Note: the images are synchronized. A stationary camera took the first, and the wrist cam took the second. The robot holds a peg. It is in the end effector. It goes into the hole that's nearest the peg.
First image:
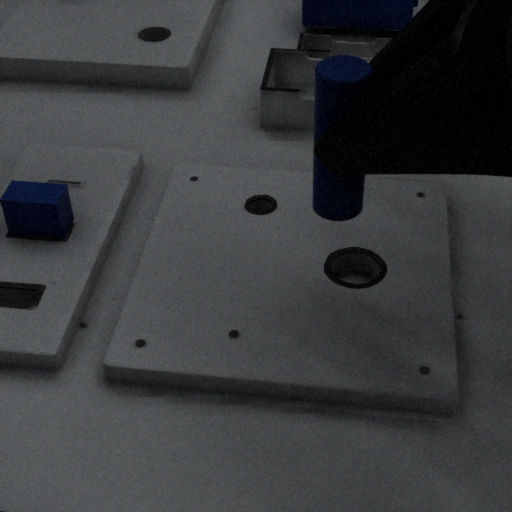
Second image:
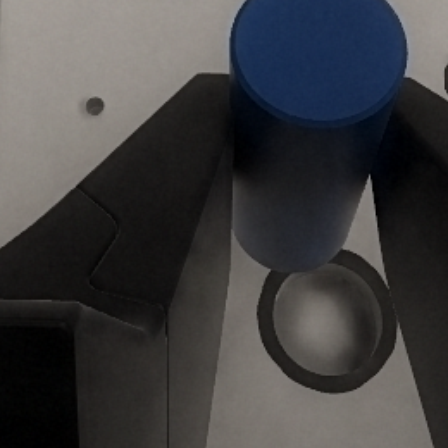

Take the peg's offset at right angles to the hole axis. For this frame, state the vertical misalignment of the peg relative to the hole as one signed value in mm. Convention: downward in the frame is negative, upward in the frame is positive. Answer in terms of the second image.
+7.2 mm

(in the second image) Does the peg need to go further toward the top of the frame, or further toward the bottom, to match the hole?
Further toward the bottom

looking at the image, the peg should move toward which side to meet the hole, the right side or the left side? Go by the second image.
the right side

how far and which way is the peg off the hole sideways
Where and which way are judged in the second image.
7.0 mm left
